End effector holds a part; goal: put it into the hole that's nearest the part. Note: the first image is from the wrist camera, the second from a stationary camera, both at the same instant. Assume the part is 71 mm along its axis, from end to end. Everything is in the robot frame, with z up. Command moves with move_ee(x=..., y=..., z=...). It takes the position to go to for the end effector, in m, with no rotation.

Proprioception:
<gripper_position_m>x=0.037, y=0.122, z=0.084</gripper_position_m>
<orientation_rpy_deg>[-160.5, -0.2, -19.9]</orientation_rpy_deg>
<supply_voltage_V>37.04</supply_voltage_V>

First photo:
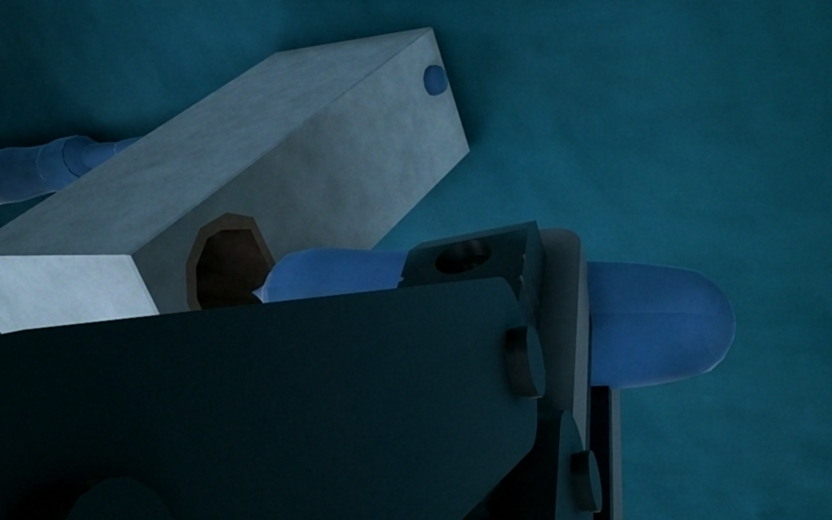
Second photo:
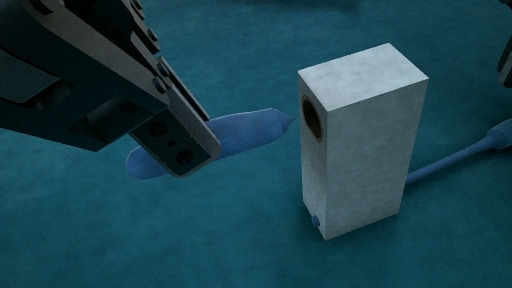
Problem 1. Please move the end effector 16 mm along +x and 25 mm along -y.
move_ee(x=0.053, y=0.097, z=0.084)
